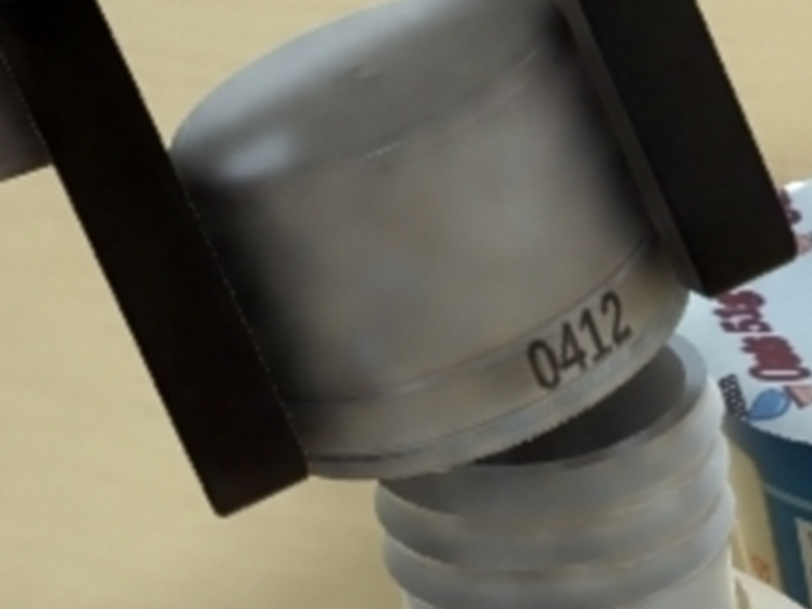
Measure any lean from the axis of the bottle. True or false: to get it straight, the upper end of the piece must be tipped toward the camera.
True
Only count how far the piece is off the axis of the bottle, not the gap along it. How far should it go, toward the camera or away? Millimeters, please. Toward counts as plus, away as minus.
-3.8 mm
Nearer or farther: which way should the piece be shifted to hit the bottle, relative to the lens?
Farther
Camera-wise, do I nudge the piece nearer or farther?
farther
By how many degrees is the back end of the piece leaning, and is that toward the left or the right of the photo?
13°, toward the left.
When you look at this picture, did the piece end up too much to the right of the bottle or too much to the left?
left
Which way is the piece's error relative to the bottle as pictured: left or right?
Left
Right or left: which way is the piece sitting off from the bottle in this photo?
left
